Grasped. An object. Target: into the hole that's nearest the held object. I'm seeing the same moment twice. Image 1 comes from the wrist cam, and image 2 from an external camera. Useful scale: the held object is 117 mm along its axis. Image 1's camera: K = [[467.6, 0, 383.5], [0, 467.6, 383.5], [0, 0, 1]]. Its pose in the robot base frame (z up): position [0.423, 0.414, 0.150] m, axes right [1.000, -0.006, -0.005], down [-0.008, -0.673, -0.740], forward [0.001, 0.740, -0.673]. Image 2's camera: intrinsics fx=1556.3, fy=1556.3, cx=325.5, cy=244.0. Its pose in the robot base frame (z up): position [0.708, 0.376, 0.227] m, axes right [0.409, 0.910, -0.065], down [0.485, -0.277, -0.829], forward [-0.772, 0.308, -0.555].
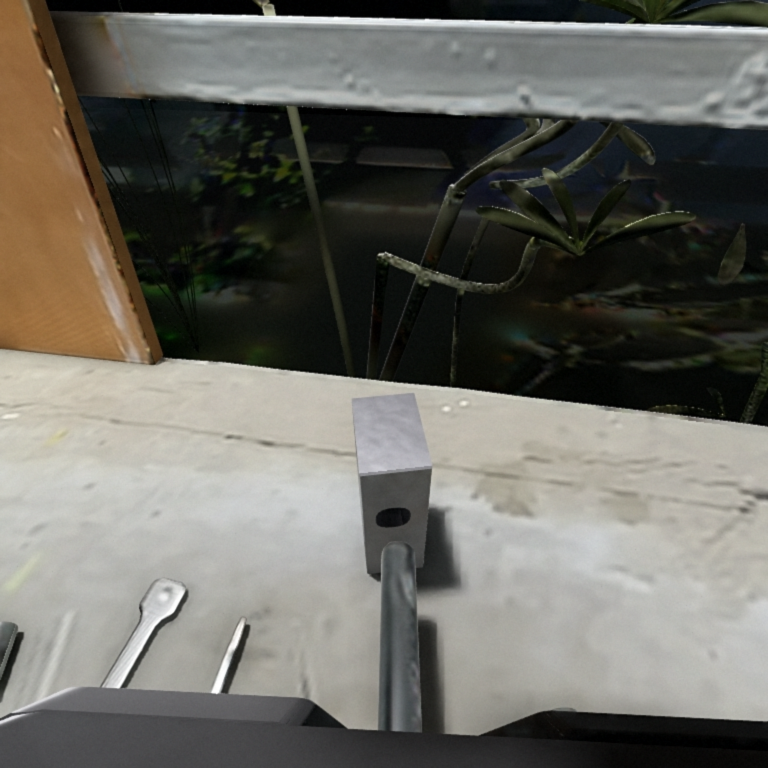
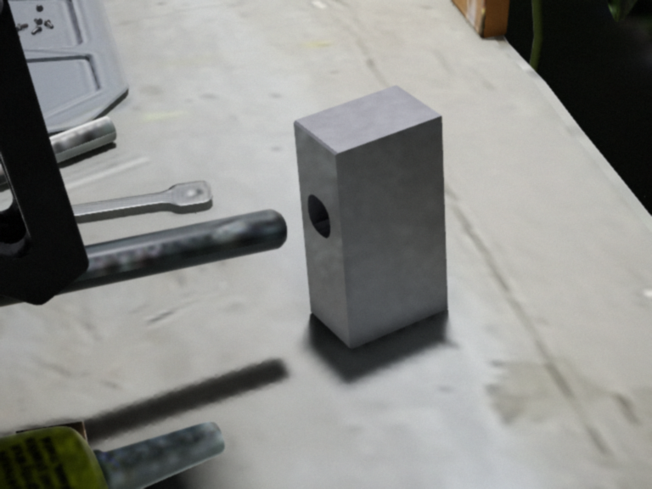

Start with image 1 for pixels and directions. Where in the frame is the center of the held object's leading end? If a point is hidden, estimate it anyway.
(398, 547)
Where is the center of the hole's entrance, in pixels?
(393, 517)
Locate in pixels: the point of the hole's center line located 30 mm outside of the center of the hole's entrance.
(410, 628)
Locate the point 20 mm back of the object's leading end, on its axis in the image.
(398, 622)
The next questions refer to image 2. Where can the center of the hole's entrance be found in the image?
(318, 216)
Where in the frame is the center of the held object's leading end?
(283, 226)
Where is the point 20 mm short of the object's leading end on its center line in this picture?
(199, 243)
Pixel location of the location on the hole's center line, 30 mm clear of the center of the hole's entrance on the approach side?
(203, 259)
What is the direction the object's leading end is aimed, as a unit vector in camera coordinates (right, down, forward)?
[0.92, -0.19, 0.34]
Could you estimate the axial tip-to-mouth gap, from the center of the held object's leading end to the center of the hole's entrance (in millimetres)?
9.5
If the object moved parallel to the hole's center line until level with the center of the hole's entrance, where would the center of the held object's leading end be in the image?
(318, 213)
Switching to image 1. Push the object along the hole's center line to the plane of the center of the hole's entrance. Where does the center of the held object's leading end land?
(393, 516)
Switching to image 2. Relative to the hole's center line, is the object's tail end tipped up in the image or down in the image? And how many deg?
9° up
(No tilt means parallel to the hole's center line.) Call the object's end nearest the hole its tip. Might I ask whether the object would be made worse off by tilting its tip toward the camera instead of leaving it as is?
Yes
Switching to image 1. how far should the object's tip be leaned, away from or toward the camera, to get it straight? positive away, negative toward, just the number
-6°
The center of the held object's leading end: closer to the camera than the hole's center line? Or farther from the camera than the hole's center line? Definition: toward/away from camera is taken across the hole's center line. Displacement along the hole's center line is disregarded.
closer
